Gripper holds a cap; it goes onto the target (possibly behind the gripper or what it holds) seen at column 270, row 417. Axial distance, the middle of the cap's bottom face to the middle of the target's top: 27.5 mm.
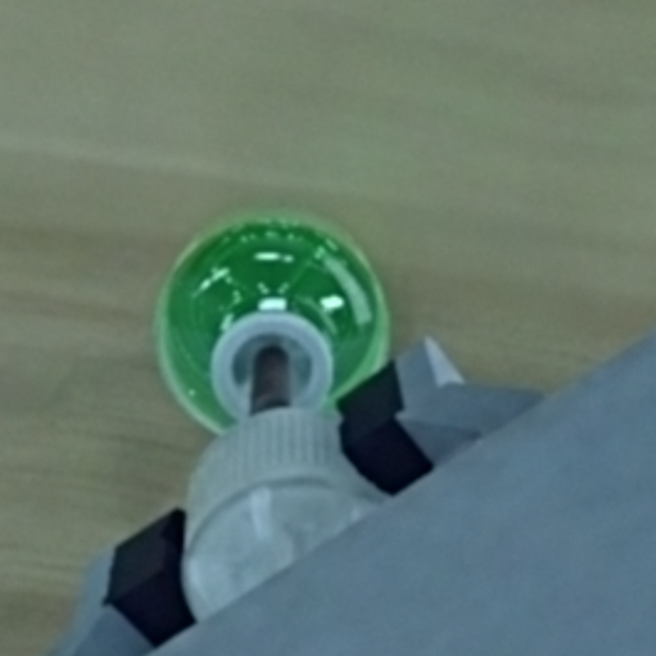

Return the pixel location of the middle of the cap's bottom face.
(296, 501)
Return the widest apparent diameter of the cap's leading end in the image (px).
216
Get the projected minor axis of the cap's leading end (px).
185
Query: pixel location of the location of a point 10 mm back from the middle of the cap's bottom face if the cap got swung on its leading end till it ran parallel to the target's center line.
(297, 531)
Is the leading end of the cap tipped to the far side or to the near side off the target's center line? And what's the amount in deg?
9° to the near side
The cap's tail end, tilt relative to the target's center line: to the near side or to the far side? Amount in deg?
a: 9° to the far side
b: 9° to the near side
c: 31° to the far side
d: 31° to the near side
a
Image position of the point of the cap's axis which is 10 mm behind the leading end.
(297, 542)
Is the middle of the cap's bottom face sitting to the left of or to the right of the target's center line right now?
Right
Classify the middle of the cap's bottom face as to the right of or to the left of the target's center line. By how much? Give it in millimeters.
3.7 mm right
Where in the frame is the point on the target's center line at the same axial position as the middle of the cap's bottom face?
(268, 481)
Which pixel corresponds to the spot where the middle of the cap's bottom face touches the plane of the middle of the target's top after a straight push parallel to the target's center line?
(294, 434)
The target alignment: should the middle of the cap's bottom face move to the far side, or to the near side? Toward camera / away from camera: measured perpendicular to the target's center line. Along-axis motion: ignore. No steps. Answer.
Near side
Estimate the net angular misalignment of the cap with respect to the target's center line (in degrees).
9
